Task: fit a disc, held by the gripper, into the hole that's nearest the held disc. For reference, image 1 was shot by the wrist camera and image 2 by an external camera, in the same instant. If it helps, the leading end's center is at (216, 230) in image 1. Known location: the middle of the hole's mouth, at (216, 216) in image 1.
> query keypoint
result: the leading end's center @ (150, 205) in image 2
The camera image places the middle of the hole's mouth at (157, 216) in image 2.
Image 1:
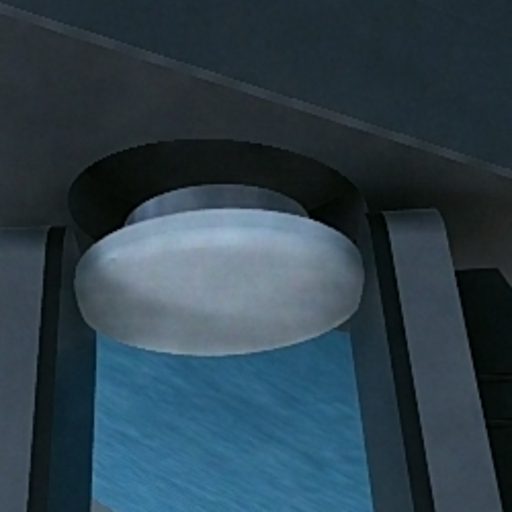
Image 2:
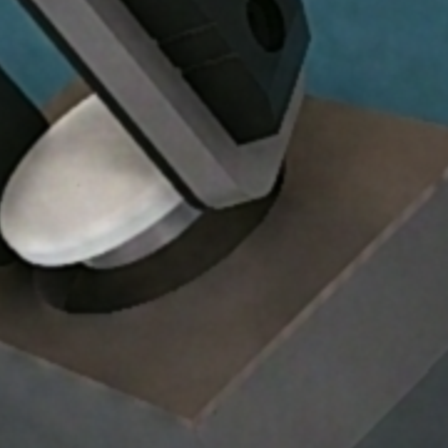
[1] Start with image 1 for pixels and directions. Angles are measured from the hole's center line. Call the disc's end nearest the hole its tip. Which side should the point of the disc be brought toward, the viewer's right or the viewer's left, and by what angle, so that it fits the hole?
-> The viewer's right, 5°
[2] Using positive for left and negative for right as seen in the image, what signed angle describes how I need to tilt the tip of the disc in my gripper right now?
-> -5°
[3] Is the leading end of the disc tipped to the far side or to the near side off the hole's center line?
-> Far side
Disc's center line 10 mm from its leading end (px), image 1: (220, 321)
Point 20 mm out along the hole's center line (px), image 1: (205, 404)
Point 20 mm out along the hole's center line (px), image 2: (70, 74)
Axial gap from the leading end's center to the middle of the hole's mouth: 1.7 mm
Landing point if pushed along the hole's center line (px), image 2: (157, 216)
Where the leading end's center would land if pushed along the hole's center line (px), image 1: (217, 216)
